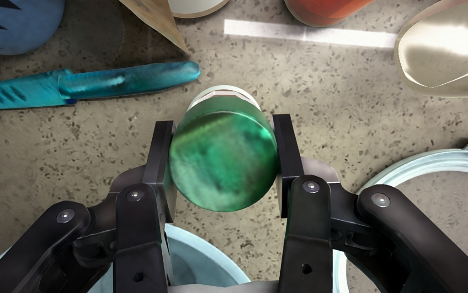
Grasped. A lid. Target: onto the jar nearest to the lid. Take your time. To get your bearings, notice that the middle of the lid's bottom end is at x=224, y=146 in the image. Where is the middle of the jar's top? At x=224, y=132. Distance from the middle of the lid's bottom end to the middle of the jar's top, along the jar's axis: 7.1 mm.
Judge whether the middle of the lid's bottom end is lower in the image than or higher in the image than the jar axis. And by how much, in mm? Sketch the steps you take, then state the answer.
Leading end at x=224, y=146, jar at x=224, y=132
Gap along the axis ≈ 7.1 mm
Pushed straight on, it lands at x=224, y=143
Its miss has a component of 10.9 px down in the image
Scale that way ≈ 2.32 px/mm
Offset = 10.9 / 2.32 = 4.7 mm
Answer: Lower, 4.7 mm
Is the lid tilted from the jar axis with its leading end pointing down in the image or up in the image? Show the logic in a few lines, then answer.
Leading end at x=224, y=146
10 mm back along its center line: x=224, y=156
If it were straight, that would be at x=224, y=150
The difference has a component of 6.1 px down in the image
At about 2.59 px/mm, that's 6.1 / 2.59 = 2.4 mm
Its back end leans asin(2.4 / 10) = 14° that way, so its leading end points up in the image
Answer: Up
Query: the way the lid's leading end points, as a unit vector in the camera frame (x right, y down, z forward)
[-0.01, -0.38, 0.93]
